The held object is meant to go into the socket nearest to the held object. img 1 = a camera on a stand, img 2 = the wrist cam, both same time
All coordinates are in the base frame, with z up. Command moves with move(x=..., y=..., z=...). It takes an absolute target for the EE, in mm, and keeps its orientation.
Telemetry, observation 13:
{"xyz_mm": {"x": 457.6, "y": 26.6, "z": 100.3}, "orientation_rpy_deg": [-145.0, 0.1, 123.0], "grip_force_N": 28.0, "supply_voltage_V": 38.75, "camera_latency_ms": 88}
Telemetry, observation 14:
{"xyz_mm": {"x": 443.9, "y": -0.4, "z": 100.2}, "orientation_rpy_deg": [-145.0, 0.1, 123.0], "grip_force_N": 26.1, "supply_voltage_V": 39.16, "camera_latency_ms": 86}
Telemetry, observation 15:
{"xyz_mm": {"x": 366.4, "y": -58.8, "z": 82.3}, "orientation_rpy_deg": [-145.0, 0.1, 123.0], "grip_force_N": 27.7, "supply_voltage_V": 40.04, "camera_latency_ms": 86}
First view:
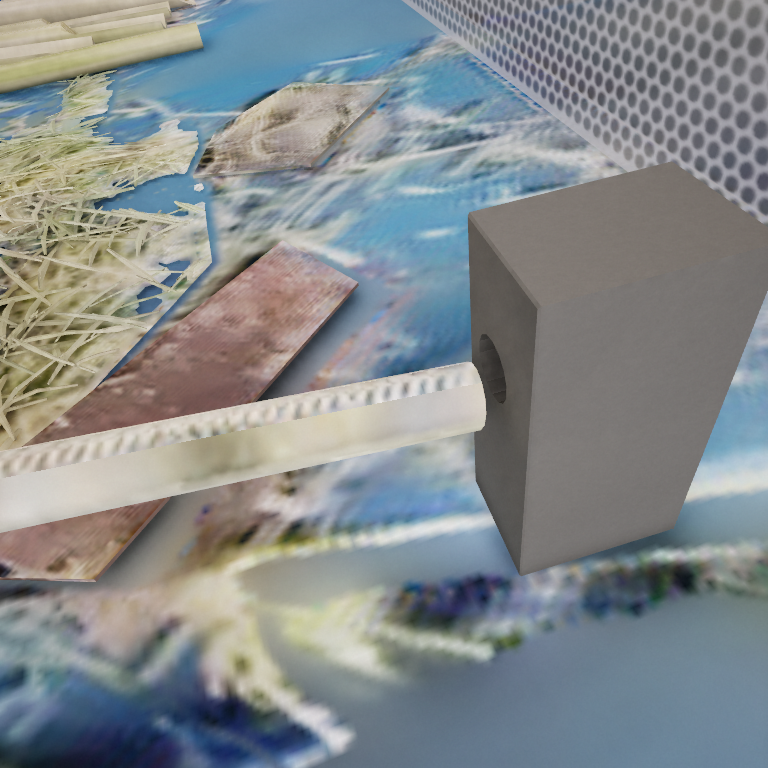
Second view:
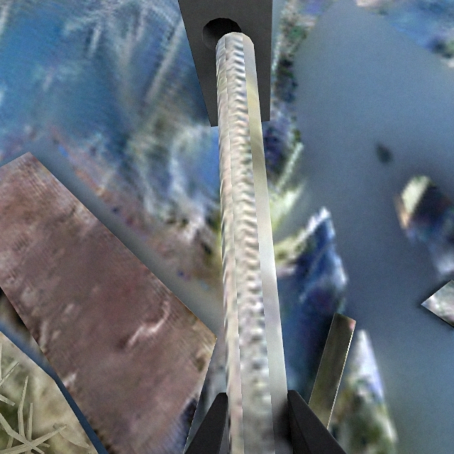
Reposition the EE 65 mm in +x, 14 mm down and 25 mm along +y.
move(x=431.4, y=-33.8, z=68.3)
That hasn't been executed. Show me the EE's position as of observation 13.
{"x": 457.6, "y": 26.6, "z": 100.3}
